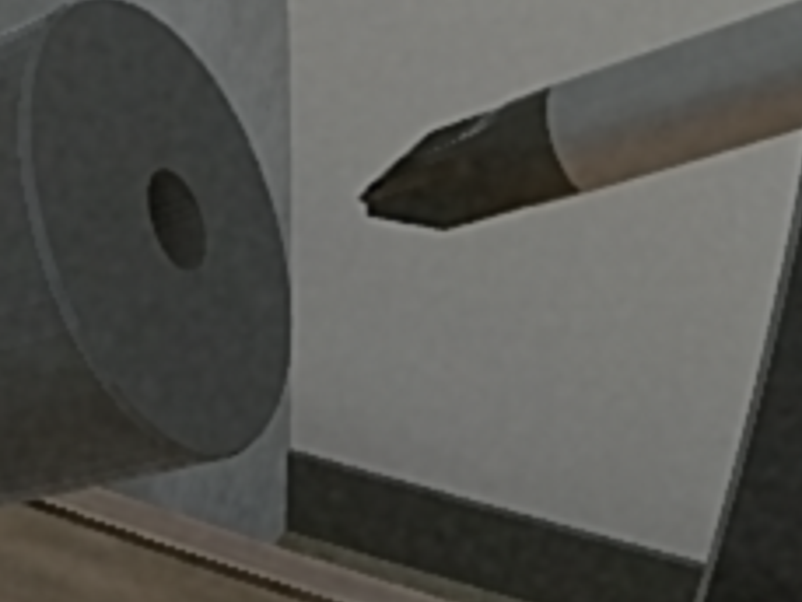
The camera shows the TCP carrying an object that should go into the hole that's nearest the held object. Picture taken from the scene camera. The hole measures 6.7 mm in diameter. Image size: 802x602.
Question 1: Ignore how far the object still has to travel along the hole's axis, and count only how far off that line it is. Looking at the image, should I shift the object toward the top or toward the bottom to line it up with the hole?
Shift it toward the top of the image.
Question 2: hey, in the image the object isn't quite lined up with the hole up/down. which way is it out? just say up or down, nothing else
down
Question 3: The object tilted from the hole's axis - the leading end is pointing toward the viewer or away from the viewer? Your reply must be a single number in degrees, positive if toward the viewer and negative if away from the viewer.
-13
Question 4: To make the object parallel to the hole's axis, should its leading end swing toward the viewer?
Yes
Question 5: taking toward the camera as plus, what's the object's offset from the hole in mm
-0.8 mm
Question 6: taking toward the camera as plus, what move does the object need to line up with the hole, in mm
+0.8 mm
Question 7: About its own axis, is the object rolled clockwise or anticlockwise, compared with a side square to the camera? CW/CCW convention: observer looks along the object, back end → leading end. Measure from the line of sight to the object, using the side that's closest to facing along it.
Anticlockwise
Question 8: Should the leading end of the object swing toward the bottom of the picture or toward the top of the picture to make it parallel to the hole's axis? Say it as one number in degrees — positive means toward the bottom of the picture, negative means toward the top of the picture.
0
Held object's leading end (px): (367, 202)
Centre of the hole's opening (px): (177, 220)
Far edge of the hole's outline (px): (200, 213)
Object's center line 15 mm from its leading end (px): (591, 132)
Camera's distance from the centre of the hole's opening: 8.5 cm
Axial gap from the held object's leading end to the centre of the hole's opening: 11.9 mm
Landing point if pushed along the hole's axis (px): (196, 257)
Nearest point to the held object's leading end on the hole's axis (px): (349, 162)
